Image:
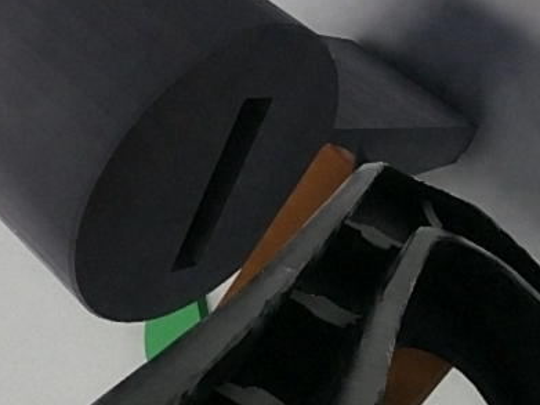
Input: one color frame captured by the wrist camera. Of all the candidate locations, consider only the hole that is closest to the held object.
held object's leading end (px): [273, 234]
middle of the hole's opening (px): [219, 189]
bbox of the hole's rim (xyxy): [169, 97, 274, 273]
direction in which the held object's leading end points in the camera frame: [-0.64, -0.64, 0.43]
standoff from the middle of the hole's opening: 13.2 mm
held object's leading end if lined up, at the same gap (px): [289, 249]
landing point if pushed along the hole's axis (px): [199, 171]
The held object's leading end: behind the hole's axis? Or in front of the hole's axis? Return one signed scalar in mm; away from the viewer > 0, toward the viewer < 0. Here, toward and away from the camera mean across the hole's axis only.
-6.7
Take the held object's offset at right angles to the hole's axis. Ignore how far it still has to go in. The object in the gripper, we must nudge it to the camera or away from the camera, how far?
Away from the camera, 6.7 mm.
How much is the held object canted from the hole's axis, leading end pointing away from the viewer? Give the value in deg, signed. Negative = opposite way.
+4
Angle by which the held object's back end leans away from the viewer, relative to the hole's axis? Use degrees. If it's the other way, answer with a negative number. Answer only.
-4
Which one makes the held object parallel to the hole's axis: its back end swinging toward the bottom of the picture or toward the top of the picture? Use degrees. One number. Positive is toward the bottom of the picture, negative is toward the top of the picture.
-3
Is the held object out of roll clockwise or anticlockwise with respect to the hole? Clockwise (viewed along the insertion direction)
clockwise
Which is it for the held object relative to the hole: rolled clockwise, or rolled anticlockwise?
clockwise
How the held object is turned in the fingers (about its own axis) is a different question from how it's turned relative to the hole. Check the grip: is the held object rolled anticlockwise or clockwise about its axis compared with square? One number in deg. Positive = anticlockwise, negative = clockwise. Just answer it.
-12
